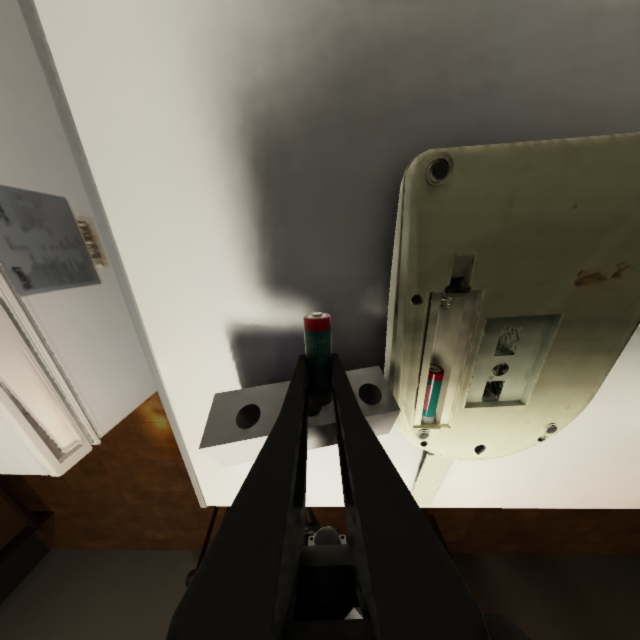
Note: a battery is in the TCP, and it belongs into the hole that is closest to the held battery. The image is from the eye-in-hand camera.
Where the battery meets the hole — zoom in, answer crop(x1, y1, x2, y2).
crop(250, 320, 420, 490)
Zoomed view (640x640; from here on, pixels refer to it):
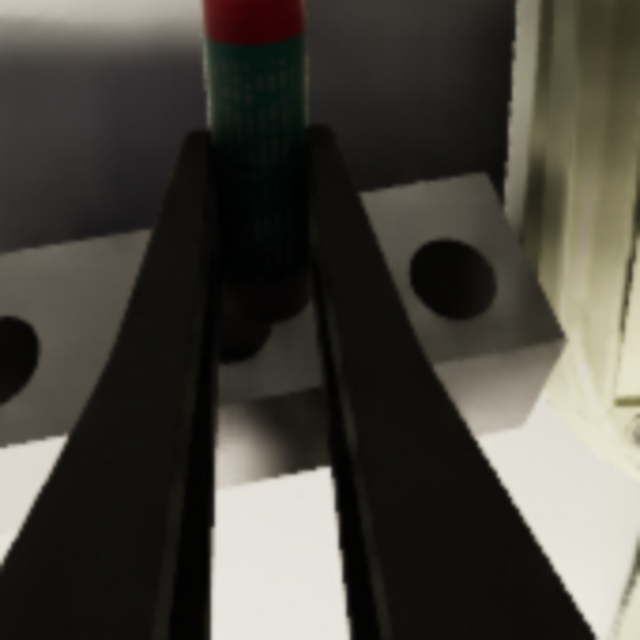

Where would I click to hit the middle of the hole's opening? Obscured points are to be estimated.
[229, 318]

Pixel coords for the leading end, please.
[267, 293]

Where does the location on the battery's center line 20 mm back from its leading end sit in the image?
[261, 177]

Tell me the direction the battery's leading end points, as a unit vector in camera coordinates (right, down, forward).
[0.04, 0.96, 0.28]

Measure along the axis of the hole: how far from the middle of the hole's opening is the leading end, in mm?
21 mm

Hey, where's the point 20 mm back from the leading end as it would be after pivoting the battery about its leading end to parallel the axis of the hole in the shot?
[260, 221]

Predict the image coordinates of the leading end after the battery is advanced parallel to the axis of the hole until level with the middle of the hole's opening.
[272, 352]

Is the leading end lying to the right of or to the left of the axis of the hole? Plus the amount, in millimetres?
7 mm right

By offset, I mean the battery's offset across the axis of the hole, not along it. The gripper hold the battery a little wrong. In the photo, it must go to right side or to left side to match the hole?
Left side

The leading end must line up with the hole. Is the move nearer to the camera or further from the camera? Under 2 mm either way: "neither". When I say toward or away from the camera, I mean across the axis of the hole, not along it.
further

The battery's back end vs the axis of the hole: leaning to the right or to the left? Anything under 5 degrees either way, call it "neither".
neither

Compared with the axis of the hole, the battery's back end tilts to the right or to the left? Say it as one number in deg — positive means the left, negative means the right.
-4

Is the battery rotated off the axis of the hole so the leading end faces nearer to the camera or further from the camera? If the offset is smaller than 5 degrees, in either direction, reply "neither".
nearer

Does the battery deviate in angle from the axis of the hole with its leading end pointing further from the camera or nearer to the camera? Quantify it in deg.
24 degrees nearer
